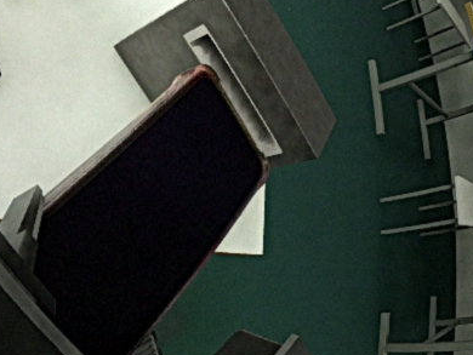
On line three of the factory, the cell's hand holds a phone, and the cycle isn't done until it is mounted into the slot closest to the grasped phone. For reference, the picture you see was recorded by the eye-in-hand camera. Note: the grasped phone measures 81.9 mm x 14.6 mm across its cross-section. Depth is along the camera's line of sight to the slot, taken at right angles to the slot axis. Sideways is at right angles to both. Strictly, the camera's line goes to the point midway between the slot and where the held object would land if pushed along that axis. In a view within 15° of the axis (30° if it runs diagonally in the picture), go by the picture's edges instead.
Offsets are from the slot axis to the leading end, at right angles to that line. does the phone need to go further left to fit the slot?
yes
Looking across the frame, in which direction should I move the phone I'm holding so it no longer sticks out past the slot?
To the left.
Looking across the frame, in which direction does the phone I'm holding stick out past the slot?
To the right.
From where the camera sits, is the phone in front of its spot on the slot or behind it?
behind
